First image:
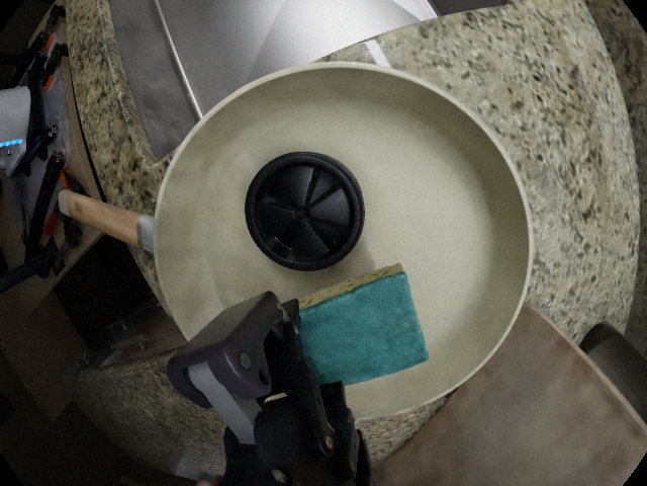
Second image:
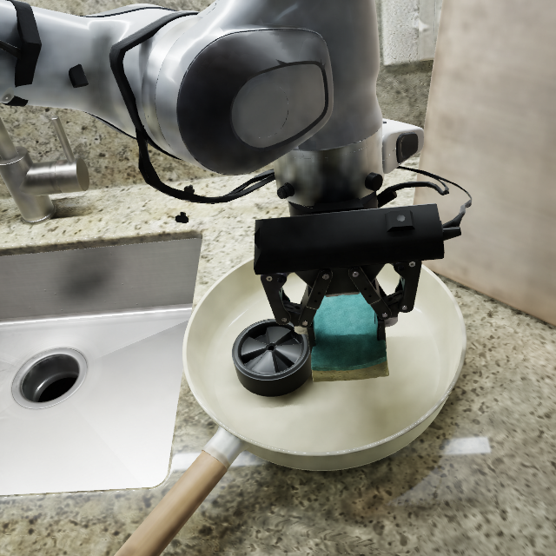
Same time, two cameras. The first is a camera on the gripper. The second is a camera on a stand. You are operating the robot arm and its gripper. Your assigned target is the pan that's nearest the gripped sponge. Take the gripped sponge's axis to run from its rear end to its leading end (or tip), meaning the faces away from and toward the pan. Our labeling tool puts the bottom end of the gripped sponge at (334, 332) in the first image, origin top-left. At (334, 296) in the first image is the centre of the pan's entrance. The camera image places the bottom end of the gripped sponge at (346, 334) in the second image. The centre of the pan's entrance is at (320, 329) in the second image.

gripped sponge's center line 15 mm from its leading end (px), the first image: (332, 346)
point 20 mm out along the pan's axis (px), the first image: (331, 312)
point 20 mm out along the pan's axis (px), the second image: (318, 316)
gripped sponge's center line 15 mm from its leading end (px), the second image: (345, 324)
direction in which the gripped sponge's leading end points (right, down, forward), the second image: [0.13, 0.72, 0.68]
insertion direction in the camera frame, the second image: [0.13, 0.72, 0.68]
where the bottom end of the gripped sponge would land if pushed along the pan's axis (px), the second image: (346, 335)
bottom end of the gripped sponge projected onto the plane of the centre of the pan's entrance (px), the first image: (334, 330)
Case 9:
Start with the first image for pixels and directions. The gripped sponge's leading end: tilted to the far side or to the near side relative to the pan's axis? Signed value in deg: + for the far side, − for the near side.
0
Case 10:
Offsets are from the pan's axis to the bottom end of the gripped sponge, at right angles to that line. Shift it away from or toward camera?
Toward
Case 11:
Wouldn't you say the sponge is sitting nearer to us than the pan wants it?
No
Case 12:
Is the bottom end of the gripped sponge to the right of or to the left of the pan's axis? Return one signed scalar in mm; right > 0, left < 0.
4
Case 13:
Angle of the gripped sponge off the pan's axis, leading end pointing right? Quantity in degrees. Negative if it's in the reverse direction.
0
